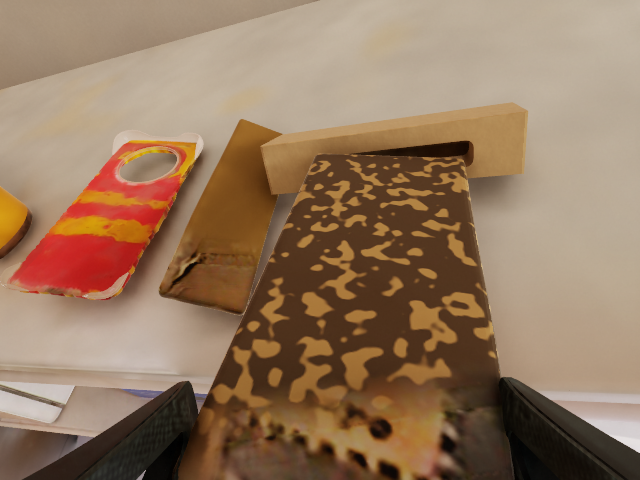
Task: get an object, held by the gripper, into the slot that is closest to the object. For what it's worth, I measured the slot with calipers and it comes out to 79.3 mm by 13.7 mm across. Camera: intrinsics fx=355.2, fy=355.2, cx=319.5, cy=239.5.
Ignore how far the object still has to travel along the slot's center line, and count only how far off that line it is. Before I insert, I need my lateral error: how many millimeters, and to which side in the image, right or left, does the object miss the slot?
3.6 mm, left
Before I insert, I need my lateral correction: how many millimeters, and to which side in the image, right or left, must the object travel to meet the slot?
3.6 mm, right
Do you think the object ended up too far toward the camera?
No
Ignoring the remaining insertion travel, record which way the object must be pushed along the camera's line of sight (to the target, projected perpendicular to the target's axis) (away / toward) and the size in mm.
Toward, 1.1 mm
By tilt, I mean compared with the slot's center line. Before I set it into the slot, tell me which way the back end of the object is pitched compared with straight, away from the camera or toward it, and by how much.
Away from the camera by 14°
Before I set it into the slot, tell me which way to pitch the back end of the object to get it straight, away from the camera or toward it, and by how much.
Toward the camera by 14°
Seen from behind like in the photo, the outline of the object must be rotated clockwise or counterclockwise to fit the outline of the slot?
counterclockwise
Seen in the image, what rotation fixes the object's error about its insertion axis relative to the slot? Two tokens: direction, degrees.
anticlockwise 9
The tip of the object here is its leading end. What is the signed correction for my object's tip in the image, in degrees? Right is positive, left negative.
6°
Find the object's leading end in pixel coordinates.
(386, 163)
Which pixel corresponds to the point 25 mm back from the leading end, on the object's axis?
(382, 189)
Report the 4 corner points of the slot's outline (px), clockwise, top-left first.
(323, 156), (473, 139), (473, 166), (326, 180)
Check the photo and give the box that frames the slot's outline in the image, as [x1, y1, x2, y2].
[323, 139, 473, 180]
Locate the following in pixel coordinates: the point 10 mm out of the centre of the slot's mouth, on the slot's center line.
(392, 166)
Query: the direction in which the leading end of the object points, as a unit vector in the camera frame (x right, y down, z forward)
[0.22, -0.66, 0.72]
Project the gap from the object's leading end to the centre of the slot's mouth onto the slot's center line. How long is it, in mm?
Hard to tell from nearly end-on: probably 0 to 20 mm. A look from the side would settle it.
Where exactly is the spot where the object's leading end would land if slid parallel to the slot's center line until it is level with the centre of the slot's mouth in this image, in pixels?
(387, 161)
